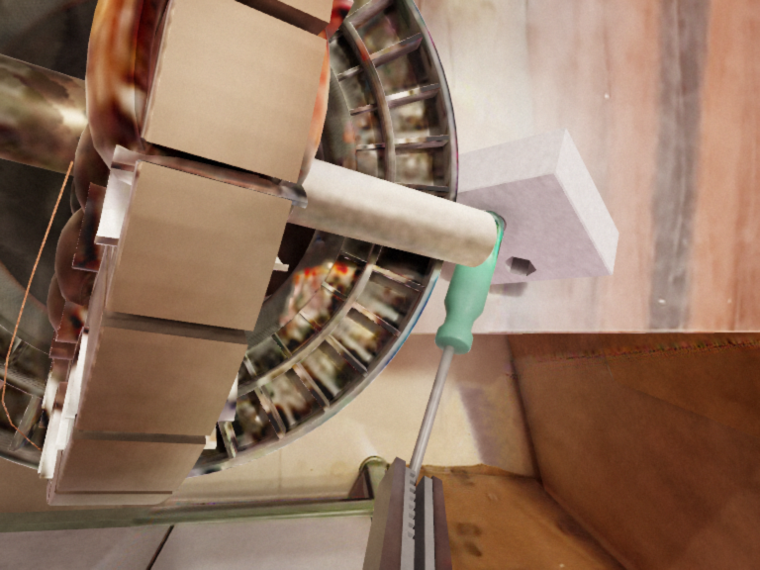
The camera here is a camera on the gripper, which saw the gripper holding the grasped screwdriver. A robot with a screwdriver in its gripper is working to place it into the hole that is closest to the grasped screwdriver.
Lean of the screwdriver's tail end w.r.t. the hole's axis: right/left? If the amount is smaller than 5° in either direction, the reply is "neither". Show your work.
Leading end at [489, 218]
50 mm back along its center line: [462, 312]
If it were straight, that would be at [460, 315]
The difference has a component of 0.6 px right
At about 2.56 px/mm, that's 0.6 / 2.56 = 0.2 mm
Its tail end leans asin(0.2 / 50) = 0° that way
Final answer: neither

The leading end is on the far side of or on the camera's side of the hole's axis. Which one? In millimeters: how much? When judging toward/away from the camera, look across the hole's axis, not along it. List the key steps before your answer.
Leading end at [489, 218], hole at [487, 222]
Gap along the axis ≈ 2.1 mm
Pushed straight in, it lands at [490, 214]
Its miss has a component of 8.5 px towards the camera
Scale that way ≈ 1.38 px/mm
Offset = 8.5 / 1.38 = 6.2 mm
Final answer: 6.2 mm to the camera's side

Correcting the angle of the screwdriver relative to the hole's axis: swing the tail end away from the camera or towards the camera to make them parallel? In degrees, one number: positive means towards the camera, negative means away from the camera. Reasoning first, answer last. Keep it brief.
Leading end at [489, 218]
50 mm back along its center line: [462, 312]
If it were straight, that would be at [460, 315]
The difference has a component of 3.1 px towards the camera
At about 1.17 px/mm, that's 3.1 / 1.17 = 2.6 mm
Its tail end leans asin(2.6 / 50) = 3° that way, so its leading end points away from the camera
Final answer: -3

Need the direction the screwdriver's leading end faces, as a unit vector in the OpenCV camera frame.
[0.31, -0.80, 0.51]
